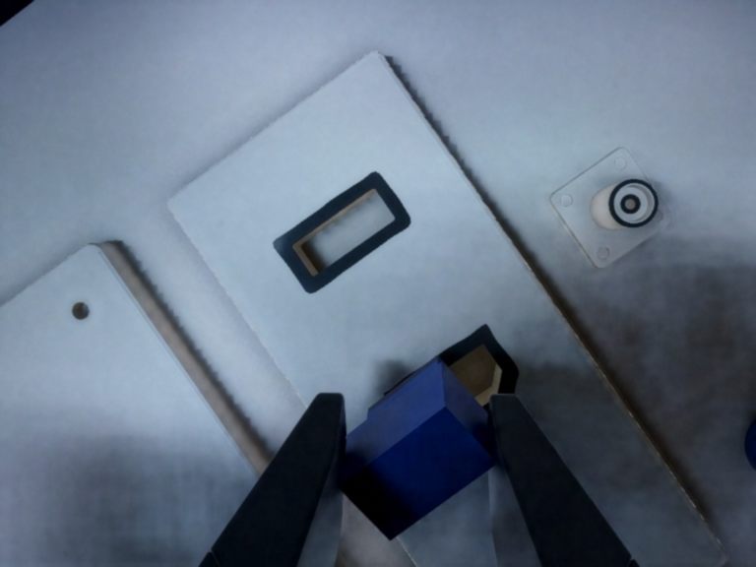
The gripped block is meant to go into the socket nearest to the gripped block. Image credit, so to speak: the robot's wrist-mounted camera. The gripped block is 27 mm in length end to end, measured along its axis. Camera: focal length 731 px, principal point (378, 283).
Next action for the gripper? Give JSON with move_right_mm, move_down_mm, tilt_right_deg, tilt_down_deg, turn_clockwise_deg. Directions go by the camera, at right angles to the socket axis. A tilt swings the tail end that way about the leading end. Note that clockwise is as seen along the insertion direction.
{"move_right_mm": 7.7, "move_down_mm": -0.2, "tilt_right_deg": -1, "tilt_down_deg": -14, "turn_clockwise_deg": 0}
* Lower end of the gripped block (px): (416, 397)
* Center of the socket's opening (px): (457, 392)
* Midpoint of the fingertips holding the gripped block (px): (404, 415)
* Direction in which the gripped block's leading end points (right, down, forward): [0.05, -0.28, 0.96]
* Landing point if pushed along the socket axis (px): (416, 392)
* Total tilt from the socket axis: 14 degrees
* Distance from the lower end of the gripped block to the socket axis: 7.7 mm
